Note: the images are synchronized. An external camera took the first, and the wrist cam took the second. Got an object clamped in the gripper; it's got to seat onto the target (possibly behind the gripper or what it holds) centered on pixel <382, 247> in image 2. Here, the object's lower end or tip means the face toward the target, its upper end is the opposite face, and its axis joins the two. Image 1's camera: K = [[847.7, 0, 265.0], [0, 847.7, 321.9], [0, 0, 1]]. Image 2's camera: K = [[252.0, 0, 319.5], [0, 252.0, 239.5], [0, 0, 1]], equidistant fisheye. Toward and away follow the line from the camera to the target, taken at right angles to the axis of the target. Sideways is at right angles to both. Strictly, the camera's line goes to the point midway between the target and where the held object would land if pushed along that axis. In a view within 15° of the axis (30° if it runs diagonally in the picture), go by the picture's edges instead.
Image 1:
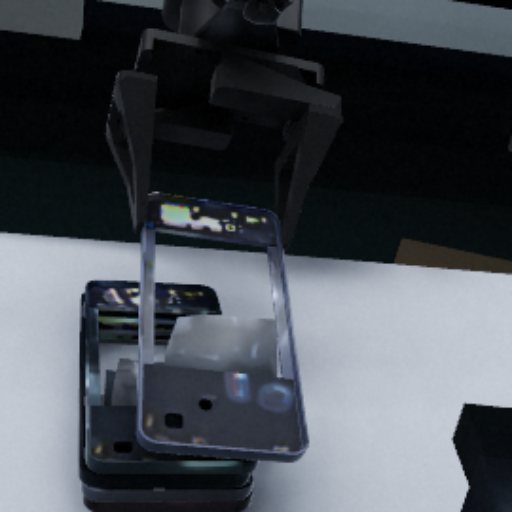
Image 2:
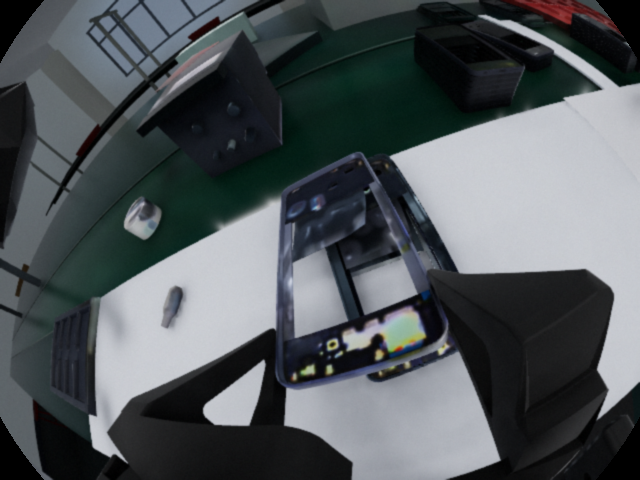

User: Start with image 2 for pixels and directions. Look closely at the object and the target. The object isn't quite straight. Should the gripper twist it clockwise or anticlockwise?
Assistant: anticlockwise
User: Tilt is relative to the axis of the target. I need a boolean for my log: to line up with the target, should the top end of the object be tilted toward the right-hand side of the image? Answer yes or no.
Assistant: yes
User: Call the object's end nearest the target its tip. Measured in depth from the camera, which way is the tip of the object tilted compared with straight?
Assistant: Toward the camera
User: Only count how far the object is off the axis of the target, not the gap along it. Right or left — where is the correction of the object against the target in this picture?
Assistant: Right
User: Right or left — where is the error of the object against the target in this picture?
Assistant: Left
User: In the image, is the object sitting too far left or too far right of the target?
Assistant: Left
